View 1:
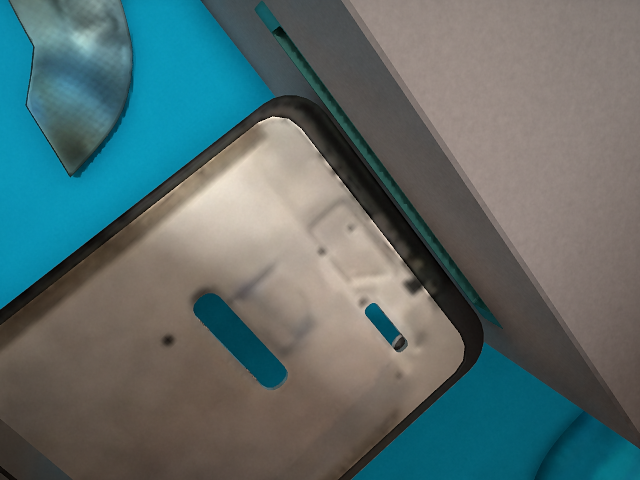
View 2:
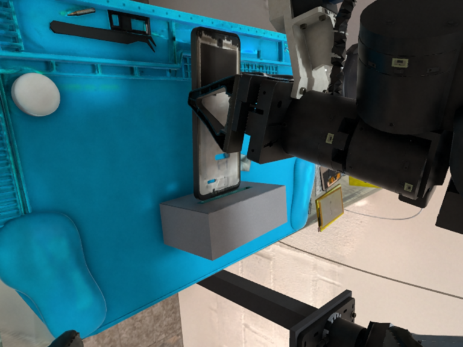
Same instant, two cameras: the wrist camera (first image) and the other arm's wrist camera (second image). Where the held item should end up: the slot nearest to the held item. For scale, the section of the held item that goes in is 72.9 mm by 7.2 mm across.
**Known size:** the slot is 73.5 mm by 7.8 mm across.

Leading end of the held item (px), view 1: (400, 219)
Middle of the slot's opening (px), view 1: (390, 185)
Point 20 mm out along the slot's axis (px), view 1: (316, 250)
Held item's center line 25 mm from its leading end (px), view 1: (313, 296)
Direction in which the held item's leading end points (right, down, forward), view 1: [0.75, -0.65, 0.14]
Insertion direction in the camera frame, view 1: [0.75, -0.66, 0.07]
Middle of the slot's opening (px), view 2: (227, 194)
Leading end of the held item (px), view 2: (218, 194)
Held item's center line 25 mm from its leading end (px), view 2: (218, 171)
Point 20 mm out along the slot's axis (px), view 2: (225, 176)
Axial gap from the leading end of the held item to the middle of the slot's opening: 1.6 mm
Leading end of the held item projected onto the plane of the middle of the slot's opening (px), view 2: (219, 195)
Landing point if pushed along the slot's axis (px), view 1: (406, 214)

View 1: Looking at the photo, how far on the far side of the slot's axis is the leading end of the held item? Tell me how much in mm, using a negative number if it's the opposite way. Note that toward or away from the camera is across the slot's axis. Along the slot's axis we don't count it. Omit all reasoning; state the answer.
6.9

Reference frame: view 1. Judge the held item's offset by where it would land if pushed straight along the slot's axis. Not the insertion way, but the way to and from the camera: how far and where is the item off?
6.9 mm too far from the camera

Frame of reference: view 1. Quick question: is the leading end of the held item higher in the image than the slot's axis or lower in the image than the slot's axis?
Lower

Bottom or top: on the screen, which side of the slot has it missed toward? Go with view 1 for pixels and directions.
bottom

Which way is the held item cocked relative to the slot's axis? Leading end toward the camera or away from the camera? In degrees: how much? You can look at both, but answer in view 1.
Away, 4°

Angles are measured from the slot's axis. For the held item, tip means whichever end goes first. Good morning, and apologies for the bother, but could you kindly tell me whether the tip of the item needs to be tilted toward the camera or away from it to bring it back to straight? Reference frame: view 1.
Toward

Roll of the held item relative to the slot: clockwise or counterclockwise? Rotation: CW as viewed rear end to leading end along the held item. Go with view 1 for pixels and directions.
Counterclockwise

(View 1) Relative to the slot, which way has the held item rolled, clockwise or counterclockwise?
Counterclockwise
